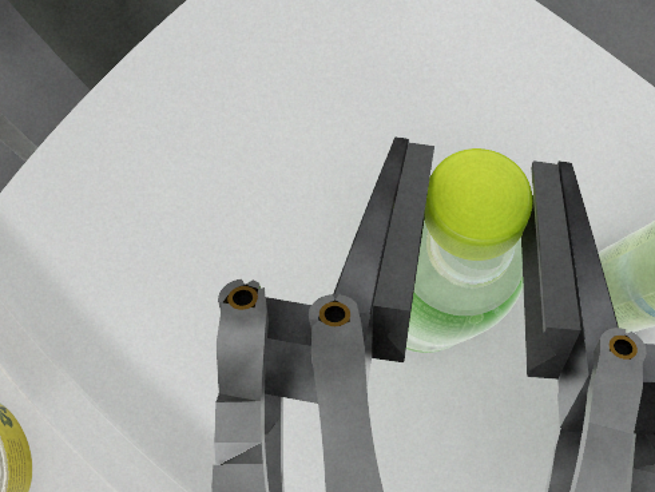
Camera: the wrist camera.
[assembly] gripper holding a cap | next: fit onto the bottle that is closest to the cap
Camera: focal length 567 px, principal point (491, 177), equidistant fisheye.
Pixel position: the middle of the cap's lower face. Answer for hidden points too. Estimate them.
(475, 211)

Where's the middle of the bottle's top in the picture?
(480, 232)

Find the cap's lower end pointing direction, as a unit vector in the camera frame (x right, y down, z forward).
[-0.14, 0.45, 0.88]

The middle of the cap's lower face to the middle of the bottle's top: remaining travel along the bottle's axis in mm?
21.1 mm

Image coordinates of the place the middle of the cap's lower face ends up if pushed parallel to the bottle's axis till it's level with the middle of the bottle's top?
(461, 230)

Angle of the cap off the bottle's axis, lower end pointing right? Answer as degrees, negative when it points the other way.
+6

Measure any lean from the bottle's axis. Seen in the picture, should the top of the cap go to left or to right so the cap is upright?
right

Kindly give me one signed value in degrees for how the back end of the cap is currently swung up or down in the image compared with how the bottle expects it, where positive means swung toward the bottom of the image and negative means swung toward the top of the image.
-6°

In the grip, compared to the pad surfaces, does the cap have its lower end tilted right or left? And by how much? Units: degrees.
0°
